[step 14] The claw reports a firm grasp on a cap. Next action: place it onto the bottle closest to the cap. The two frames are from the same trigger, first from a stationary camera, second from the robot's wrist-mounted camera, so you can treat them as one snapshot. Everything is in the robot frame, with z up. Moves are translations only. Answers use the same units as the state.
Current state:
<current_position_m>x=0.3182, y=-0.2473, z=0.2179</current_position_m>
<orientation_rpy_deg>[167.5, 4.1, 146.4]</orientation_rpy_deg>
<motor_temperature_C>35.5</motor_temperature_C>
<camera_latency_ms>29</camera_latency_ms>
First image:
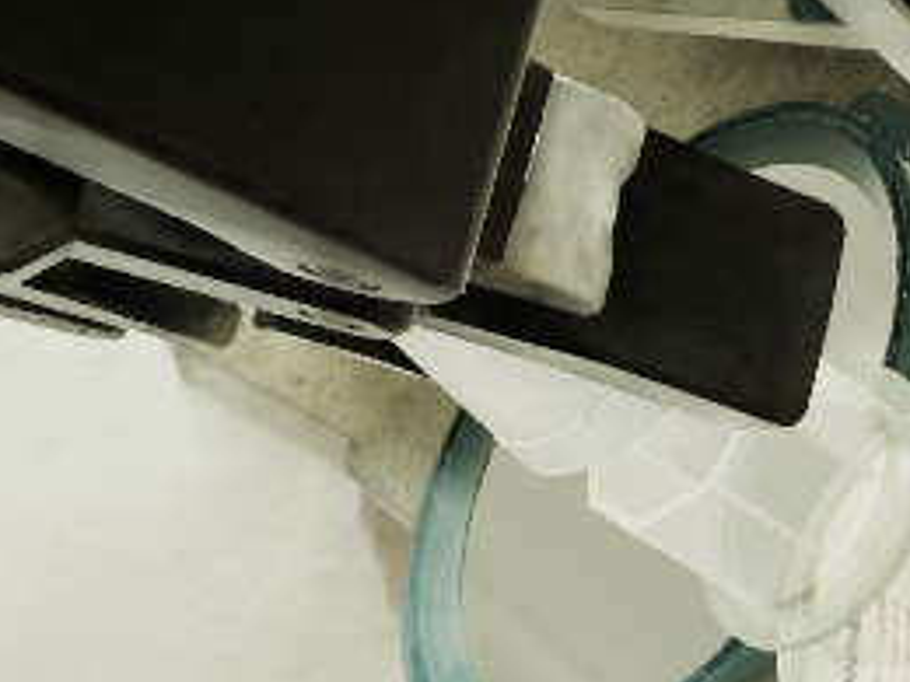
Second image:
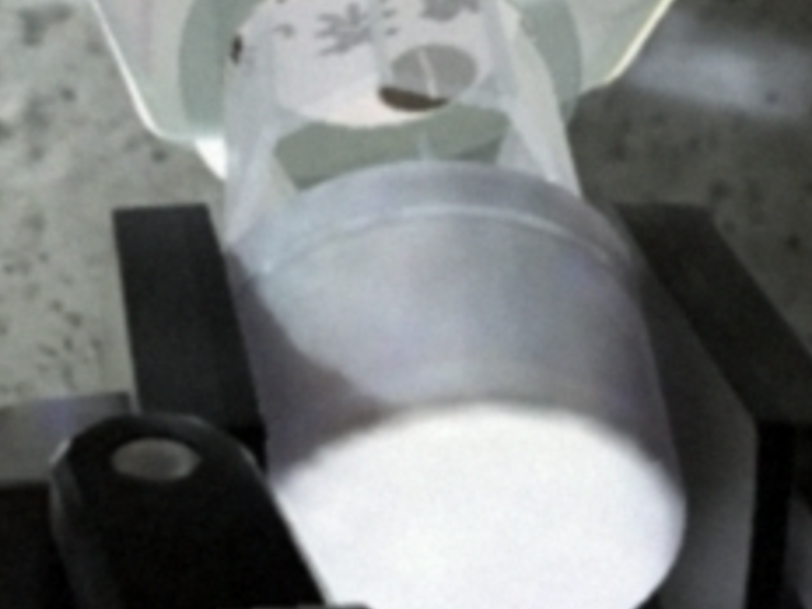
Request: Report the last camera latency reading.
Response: 29 ms

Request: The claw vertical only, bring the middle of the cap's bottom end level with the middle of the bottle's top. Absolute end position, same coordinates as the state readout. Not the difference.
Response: x=0.3182, y=-0.2473, z=0.2117
